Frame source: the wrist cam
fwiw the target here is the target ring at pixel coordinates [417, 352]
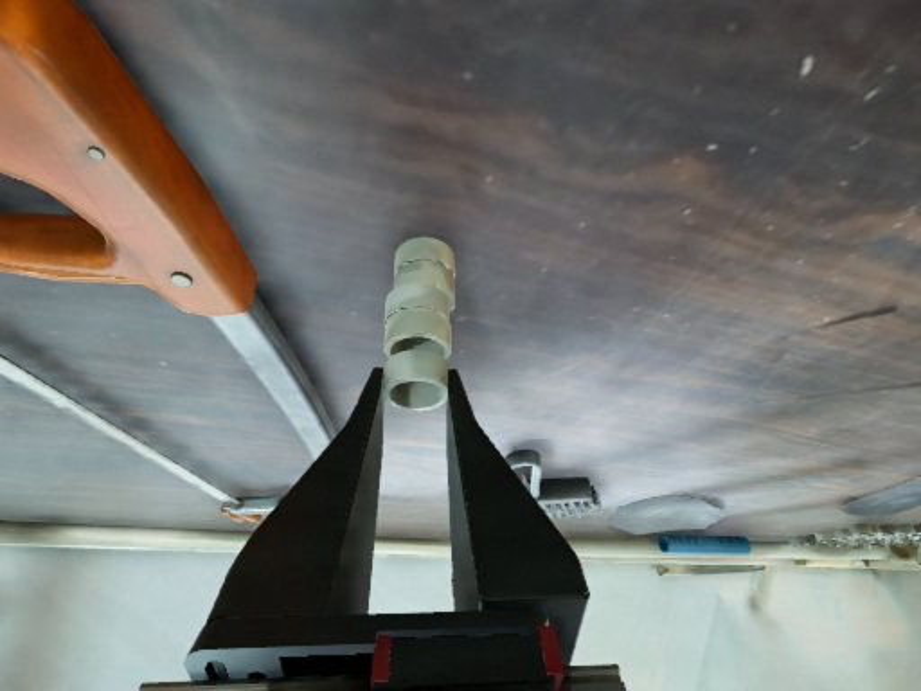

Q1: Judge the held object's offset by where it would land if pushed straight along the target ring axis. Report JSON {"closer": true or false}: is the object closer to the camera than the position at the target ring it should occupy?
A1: {"closer": false}
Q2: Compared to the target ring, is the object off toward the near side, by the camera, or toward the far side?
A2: Toward the far side, 7.6 mm.
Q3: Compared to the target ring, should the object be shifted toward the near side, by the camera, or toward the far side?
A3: Toward the near side, 7.6 mm.
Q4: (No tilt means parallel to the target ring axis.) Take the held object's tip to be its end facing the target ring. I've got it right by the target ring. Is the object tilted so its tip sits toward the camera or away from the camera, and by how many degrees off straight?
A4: Tip away from the camera, 3°
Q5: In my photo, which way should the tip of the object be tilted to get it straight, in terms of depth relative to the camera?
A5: Toward the camera
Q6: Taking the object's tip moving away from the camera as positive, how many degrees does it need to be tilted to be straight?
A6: -3°
